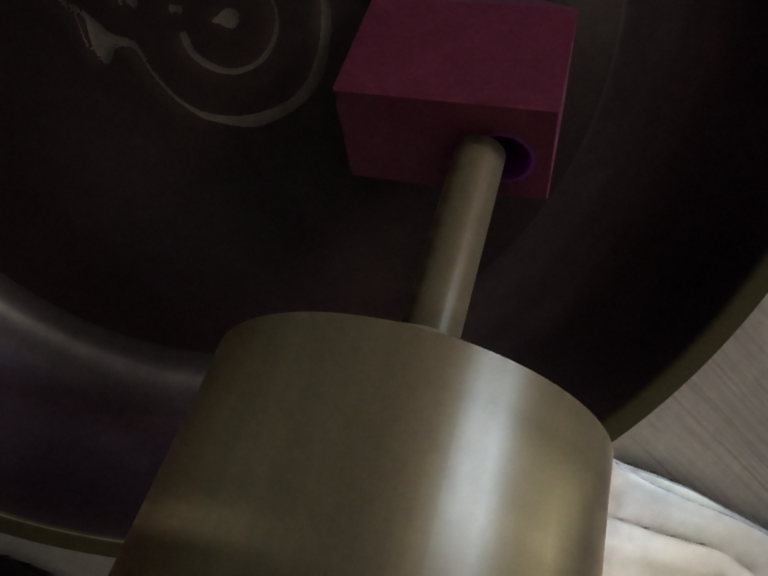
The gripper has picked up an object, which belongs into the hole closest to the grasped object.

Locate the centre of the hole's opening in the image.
(500, 158)
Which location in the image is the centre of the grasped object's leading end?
(480, 153)
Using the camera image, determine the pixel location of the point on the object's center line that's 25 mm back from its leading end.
(451, 255)
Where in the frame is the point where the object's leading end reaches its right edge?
(505, 159)
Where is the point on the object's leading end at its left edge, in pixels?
(455, 147)
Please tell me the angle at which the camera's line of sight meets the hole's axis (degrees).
46
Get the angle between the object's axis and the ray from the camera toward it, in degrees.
47
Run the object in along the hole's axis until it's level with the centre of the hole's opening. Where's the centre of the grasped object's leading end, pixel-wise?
(480, 152)
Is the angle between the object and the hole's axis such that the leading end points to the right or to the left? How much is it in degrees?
1° right
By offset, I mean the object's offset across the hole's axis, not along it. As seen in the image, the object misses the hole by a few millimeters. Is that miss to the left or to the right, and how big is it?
To the left, 4.1 mm
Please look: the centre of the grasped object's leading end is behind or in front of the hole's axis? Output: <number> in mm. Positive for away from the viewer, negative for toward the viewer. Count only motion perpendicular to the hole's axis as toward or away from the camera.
-0.5
